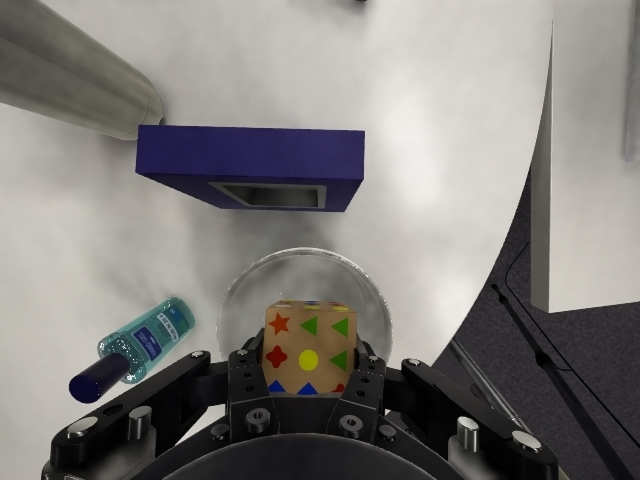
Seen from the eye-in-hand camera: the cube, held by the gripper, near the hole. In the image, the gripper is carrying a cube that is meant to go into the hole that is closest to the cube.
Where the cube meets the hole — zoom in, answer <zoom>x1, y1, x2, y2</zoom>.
<zoom>180, 140, 480, 440</zoom>
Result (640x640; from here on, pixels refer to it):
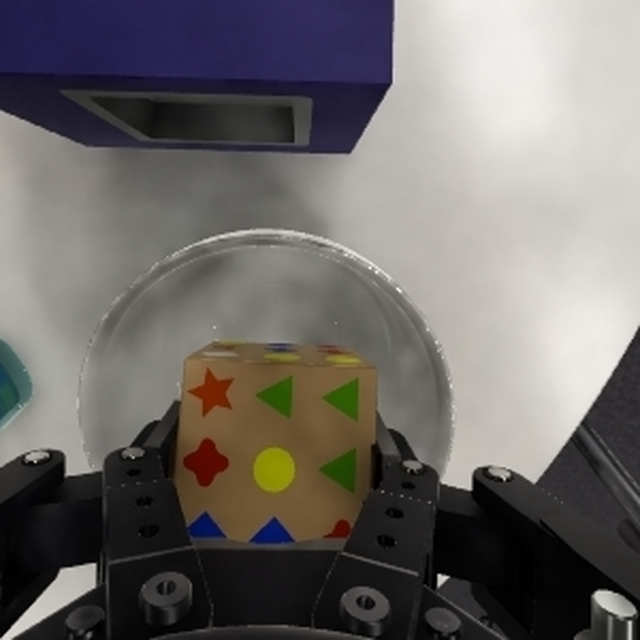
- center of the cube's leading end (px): [280, 348]
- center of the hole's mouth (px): [208, 123]
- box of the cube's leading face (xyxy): [182, 339, 377, 362]
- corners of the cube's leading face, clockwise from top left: [182, 356], [211, 339], [350, 343], [377, 362]
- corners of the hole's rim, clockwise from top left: [84, 96], [292, 102], [295, 143], [150, 138]
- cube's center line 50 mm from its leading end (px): [274, 514]
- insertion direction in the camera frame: [0.03, -1.00, 0.05]
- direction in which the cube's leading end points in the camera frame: [0.03, -0.99, 0.17]
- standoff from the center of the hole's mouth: 74 mm
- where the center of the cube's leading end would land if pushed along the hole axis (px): [288, 126]
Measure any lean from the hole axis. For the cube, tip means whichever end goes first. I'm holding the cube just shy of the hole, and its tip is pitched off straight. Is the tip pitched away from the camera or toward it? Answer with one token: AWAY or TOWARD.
AWAY
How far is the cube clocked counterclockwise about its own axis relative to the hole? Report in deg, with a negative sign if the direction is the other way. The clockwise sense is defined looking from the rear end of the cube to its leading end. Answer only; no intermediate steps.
-1.9
